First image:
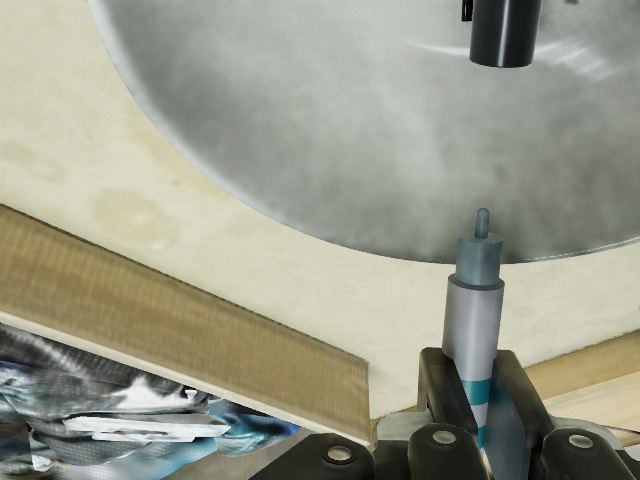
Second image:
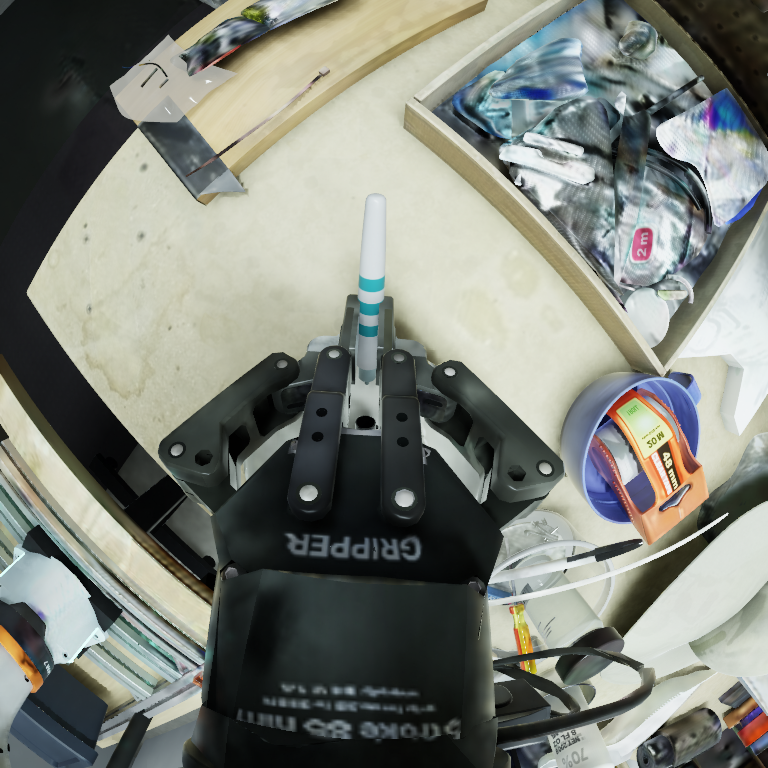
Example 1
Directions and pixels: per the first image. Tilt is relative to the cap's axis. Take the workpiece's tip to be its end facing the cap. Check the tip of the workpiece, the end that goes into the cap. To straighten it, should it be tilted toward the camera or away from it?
Toward the camera

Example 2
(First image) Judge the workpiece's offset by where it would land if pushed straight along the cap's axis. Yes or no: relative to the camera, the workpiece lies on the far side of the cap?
No
